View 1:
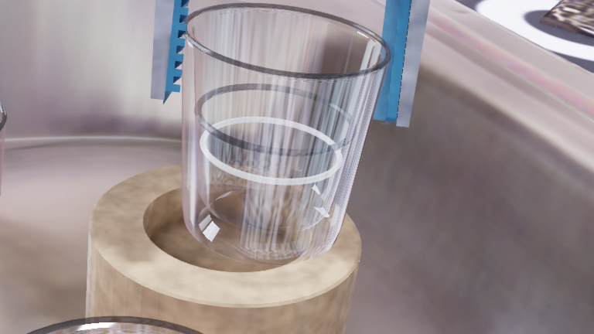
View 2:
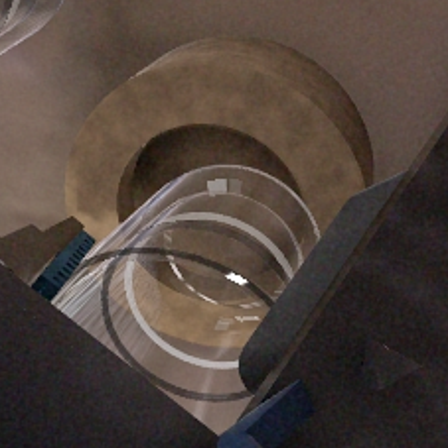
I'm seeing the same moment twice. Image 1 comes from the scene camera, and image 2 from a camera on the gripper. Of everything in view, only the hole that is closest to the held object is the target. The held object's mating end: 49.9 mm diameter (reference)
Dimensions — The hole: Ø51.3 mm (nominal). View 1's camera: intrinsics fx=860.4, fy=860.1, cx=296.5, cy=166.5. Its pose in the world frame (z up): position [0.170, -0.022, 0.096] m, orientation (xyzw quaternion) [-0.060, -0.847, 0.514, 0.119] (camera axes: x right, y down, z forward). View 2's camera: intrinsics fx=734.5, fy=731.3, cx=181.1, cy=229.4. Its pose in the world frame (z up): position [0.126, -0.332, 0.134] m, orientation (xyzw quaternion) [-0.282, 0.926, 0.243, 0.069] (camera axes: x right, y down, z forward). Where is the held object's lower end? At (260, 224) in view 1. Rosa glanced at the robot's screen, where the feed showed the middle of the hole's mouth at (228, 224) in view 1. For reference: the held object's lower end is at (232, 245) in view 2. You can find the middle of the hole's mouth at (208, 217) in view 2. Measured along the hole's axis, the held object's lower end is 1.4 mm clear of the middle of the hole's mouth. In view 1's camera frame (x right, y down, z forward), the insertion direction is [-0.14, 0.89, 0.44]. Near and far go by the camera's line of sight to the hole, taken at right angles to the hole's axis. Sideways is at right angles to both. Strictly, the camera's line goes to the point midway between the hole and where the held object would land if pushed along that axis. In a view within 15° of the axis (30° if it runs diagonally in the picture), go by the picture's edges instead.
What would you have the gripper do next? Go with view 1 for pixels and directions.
Shift the held object 9.8 mm left. Then guide it straight in.
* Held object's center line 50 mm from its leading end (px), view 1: (282, 71)
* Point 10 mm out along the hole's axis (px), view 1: (231, 195)
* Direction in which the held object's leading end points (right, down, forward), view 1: [-0.14, 0.88, 0.45]
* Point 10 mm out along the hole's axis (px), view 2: (199, 233)
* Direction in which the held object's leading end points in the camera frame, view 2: [0.27, -0.41, 0.87]
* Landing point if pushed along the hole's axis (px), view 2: (233, 243)
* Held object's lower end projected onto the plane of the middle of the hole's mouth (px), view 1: (260, 228)
